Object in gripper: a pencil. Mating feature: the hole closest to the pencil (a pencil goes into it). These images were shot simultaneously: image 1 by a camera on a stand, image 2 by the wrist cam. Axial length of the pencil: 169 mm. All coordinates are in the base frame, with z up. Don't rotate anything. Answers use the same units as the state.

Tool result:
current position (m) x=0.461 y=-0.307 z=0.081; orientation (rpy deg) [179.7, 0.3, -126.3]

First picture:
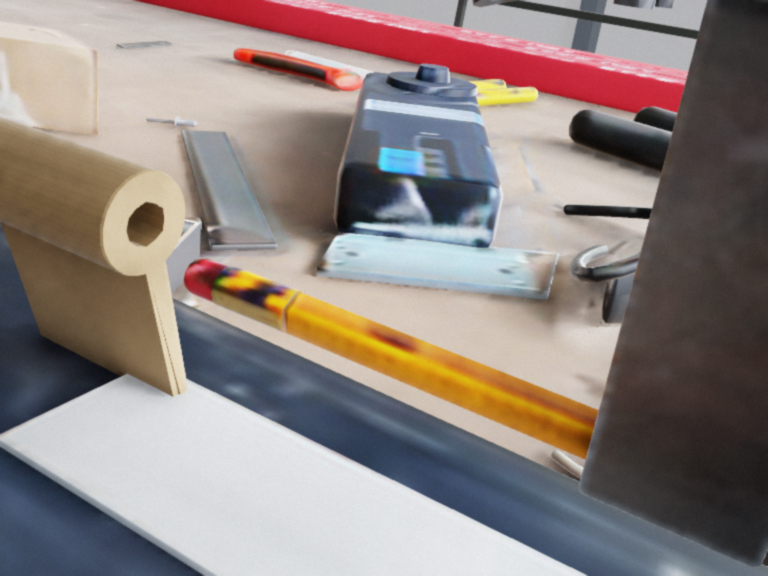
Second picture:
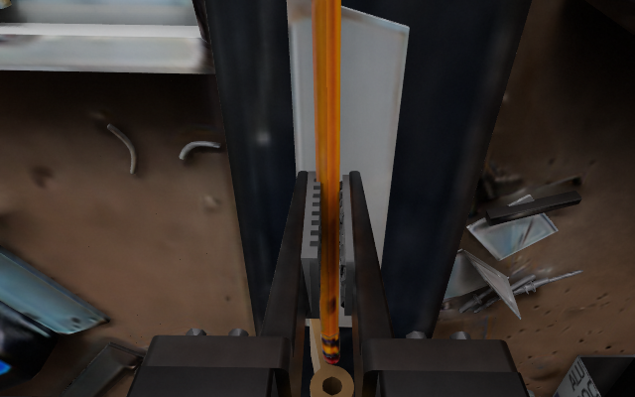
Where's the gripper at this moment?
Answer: x=0.461 y=-0.307 z=0.081
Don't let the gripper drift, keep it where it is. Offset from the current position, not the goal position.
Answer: x=0.000 y=0.000 z=0.000
